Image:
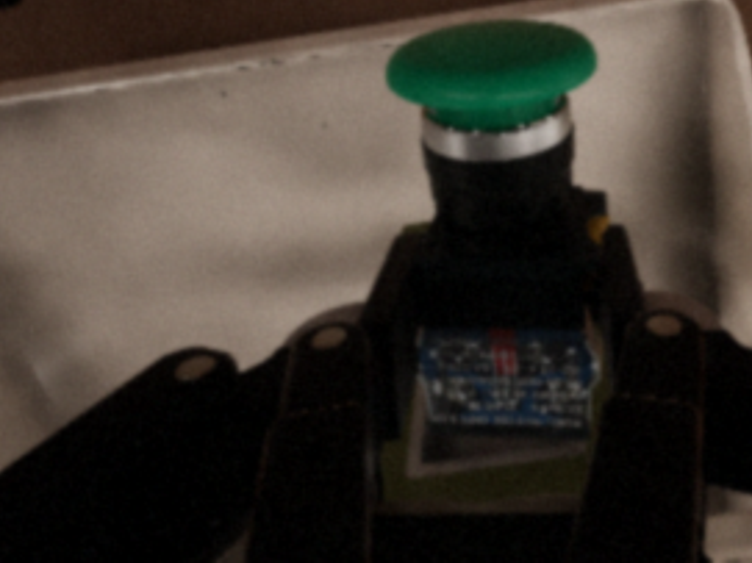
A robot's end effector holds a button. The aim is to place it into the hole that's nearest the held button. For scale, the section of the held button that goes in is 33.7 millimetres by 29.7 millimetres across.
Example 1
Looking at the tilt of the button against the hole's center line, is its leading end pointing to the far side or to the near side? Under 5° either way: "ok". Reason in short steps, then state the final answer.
If it were straight, the button would be seen about 40° from end-on
It's seen about 49° from end-on
Its back end leans 49 - 40 = 9° to the far side, so its leading end points to the near side
Final answer: near side

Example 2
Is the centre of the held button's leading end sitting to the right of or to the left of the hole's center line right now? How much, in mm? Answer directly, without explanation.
5.5 mm right

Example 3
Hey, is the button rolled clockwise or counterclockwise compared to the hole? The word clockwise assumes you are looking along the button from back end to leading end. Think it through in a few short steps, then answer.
Across its leading end, its midline runs from [446, 382] to [592, 386]
Matched to the hole, that would run from [445, 389] to [592, 379]
So it's rolled about 7° clockwise
Final answer: clockwise

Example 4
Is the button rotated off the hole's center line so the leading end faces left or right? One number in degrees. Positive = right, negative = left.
-7

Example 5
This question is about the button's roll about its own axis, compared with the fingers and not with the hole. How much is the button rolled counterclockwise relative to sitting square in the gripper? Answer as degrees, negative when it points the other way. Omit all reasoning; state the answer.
-6

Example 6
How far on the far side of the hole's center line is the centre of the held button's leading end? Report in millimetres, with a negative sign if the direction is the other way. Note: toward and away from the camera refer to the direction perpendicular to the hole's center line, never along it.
-15.0

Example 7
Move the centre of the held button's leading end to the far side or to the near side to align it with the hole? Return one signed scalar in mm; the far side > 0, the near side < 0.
+15.0

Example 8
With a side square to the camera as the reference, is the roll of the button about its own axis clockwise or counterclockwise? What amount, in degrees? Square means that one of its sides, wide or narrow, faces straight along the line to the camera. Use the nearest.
11° clockwise

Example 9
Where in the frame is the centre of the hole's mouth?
[496, 394]

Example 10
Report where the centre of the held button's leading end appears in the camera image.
[518, 384]

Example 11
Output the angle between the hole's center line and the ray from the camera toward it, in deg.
40

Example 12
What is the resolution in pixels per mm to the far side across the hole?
3.5

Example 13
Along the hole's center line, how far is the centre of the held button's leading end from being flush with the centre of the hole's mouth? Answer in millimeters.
19.0 mm

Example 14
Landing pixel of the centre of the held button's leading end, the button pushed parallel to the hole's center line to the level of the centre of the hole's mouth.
[532, 441]
